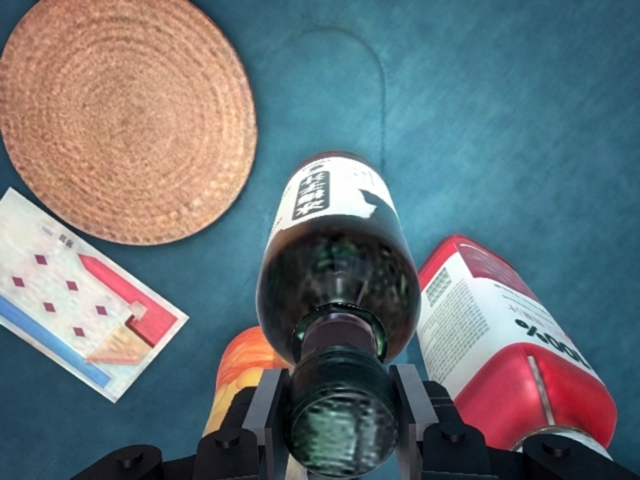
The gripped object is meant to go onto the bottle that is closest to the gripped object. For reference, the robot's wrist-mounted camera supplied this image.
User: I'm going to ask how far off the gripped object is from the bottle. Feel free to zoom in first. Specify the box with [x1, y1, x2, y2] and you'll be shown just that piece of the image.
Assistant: [260, 270, 470, 480]
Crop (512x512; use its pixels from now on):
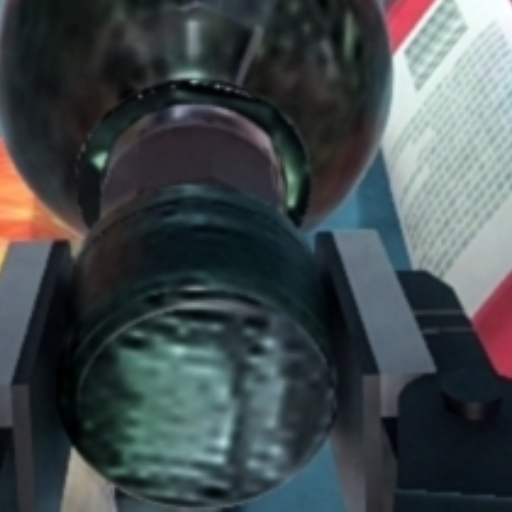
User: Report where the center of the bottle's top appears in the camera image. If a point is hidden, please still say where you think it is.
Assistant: (194, 260)
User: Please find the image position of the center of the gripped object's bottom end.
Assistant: (194, 293)
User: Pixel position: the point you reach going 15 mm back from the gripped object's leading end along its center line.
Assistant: (197, 382)
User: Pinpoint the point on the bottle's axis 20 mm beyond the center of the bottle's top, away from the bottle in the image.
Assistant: (197, 368)
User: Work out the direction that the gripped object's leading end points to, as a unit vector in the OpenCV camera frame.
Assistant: [0.01, -0.35, 0.94]
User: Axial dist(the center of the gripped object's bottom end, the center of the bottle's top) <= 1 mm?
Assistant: No
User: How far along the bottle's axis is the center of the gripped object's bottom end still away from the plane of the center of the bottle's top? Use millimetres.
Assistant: 11.0 mm
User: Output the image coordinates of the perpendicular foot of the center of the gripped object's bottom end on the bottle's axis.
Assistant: (196, 316)
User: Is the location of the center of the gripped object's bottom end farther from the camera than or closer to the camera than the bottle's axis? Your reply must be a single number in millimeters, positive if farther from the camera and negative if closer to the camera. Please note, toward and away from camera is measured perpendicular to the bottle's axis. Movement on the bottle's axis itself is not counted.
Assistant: -3.2
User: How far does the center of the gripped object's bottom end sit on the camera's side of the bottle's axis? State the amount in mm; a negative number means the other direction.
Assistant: 3.2
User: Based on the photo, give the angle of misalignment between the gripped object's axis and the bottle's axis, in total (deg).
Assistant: 1 degree
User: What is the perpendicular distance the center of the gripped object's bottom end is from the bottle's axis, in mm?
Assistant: 3.2 mm
